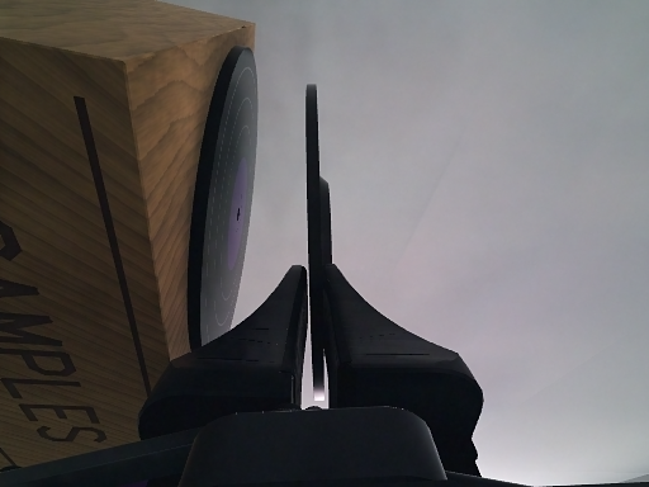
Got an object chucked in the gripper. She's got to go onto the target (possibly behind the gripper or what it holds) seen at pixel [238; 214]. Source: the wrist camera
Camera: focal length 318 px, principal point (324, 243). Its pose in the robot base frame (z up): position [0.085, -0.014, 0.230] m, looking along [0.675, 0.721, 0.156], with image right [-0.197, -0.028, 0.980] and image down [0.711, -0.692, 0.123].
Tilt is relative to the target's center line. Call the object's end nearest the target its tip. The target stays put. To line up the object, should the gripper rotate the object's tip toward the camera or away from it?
Rotate the tip 7° toward the camera.

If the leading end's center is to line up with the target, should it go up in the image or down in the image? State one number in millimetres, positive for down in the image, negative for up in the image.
-9.6

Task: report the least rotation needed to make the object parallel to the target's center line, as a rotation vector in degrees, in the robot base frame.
[0, 11, 0]

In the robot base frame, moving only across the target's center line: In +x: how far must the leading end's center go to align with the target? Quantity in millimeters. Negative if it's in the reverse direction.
-5.4

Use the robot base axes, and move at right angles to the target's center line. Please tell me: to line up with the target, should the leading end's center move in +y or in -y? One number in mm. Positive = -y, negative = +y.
-8.4

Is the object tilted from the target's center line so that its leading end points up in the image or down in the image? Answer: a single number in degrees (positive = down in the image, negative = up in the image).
9

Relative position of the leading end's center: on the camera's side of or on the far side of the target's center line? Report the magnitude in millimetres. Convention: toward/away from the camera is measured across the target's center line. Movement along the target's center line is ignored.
Hard to tell from this view: somewhere between 13.0 mm to the camera's side and 9.0 mm to the far side. A closer look or another angle would help.
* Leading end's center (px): (312, 242)
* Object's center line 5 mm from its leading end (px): (321, 242)
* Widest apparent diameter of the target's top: 325 px
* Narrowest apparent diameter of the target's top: 44 px
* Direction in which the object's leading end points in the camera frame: [-1.00, 0.03, -0.02]
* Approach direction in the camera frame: [-0.98, -0.12, -0.16]
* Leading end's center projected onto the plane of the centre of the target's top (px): (235, 233)
